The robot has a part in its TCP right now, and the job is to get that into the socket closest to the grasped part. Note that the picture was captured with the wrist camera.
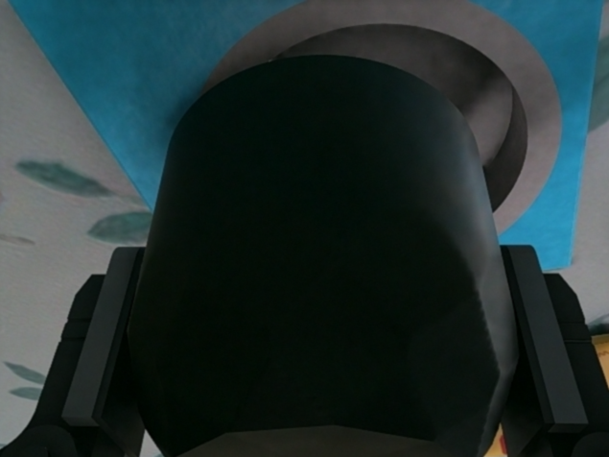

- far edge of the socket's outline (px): (368, 263)
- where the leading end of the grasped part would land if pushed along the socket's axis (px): (321, 168)
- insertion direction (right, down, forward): [0.04, -0.73, 0.68]
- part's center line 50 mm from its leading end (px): (320, 382)
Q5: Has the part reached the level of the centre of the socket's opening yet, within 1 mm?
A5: no
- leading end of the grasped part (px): (321, 192)
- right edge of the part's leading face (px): (478, 186)
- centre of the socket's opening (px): (369, 167)
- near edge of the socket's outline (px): (372, 23)
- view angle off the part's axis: 46°
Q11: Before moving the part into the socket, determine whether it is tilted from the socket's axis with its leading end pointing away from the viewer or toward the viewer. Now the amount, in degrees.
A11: toward, 3°
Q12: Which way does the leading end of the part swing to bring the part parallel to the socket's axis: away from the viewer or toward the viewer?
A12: away
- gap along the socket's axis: 8.8 mm
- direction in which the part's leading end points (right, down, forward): [0.02, -0.76, 0.64]
